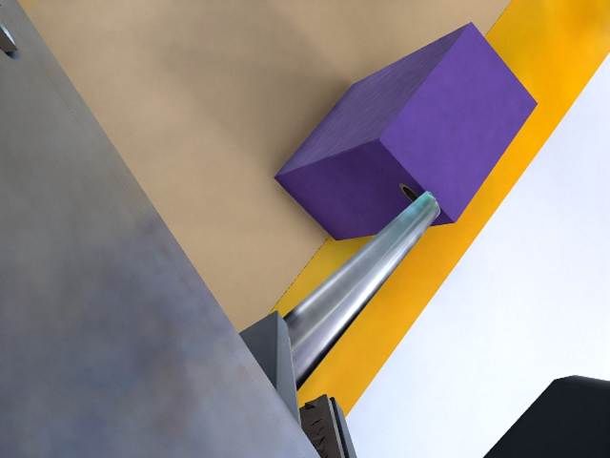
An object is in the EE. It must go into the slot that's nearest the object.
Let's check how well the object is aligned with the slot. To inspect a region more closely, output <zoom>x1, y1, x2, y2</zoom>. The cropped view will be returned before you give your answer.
<zoom>340, 180, 500, 340</zoom>
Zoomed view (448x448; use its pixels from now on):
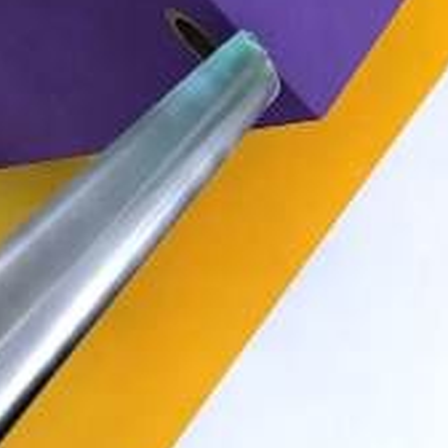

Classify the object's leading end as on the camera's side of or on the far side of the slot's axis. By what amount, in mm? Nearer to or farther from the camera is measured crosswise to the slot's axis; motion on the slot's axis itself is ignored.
8 mm to the camera's side

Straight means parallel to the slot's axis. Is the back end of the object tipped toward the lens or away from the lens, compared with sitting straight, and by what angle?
Toward the lens, 19°

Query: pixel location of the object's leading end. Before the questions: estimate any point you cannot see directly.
[263, 56]

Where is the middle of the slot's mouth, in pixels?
[213, 57]

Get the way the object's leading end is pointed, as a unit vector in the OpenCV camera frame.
[0.58, -0.52, 0.63]

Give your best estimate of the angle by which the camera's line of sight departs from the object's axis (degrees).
42

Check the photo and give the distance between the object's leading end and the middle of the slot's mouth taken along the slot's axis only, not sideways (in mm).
1

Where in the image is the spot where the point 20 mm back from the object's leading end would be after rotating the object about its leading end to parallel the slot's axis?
[160, 201]

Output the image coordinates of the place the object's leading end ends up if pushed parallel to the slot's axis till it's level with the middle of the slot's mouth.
[269, 49]
